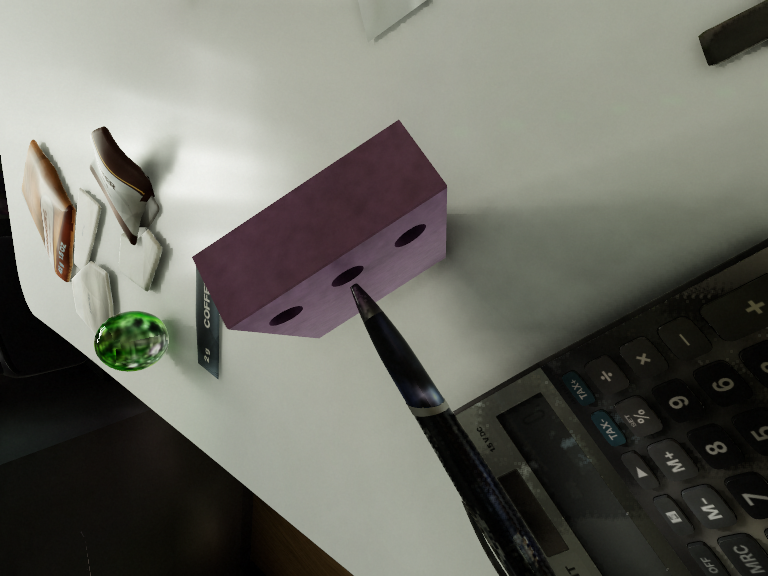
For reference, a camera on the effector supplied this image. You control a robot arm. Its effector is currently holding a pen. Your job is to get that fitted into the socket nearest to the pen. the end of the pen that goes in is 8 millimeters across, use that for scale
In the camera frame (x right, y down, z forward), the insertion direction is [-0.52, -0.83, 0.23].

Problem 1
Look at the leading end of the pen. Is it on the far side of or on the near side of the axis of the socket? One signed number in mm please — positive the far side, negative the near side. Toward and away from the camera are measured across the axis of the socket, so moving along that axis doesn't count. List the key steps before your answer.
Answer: Leading end at (353, 285), socket at (347, 276)
Gap along the axis ≈ 2.9 mm
Pushed straight in, it lands at (350, 279)
Its miss has a component of 3.8 px to the far side
Scale that way ≈ 0.81 px/mm
Offset = 3.8 / 0.81 = 4.7 mm
So: +4.7
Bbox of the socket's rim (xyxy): [331, 265, 363, 286]
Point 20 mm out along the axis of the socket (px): (375, 322)
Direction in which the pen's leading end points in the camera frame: [-0.52, -0.82, 0.25]
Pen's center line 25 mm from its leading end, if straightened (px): (388, 343)
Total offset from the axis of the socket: 4.7 mm
